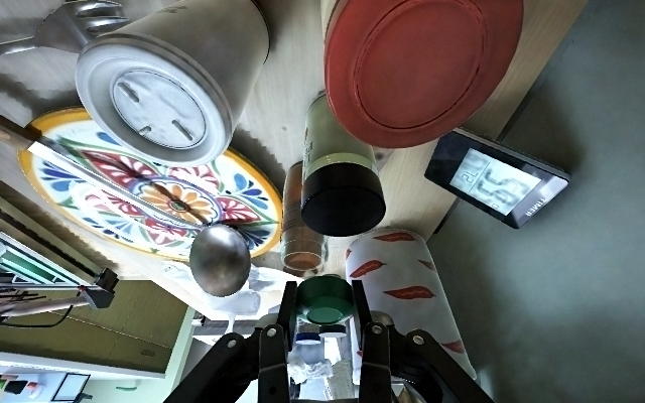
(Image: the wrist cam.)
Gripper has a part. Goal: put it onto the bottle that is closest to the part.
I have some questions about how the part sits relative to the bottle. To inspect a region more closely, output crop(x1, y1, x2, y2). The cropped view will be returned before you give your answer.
crop(230, 200, 370, 340)
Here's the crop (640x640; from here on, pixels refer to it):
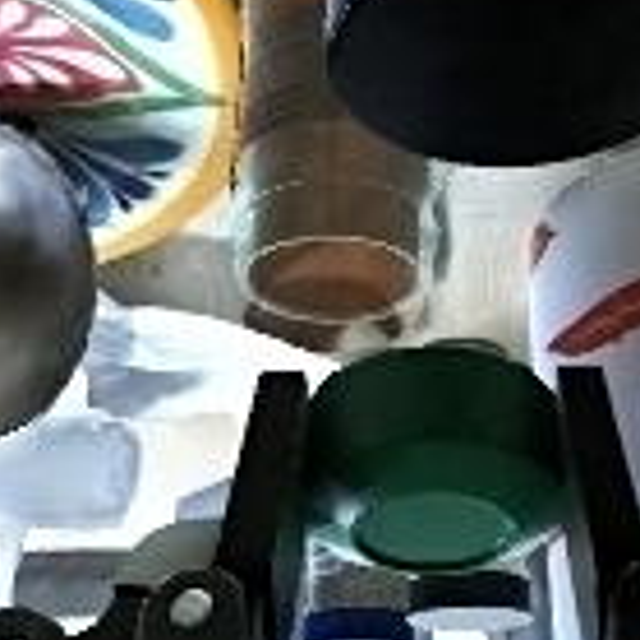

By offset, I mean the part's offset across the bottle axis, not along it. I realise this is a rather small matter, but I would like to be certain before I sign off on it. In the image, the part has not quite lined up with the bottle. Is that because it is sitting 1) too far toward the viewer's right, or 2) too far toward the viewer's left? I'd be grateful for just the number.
1

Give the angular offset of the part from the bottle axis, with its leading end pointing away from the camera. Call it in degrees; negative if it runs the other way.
+12

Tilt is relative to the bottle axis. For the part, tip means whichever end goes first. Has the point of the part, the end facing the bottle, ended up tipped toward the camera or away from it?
Away from it

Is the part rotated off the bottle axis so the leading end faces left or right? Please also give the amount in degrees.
0°

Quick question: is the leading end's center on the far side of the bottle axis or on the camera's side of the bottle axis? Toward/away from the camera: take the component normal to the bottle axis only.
Camera's side

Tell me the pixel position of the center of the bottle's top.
(334, 282)

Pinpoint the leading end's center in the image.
(431, 421)

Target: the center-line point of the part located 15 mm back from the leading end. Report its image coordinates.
(433, 518)

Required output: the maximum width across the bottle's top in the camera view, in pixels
196 px

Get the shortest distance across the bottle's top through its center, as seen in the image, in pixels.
88 px

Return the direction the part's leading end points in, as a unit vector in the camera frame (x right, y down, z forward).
[-0.02, -0.61, 0.79]

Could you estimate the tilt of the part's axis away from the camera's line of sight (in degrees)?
59°

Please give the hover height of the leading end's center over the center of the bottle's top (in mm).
26 mm

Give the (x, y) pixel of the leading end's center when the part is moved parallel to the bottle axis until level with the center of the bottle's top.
(428, 265)
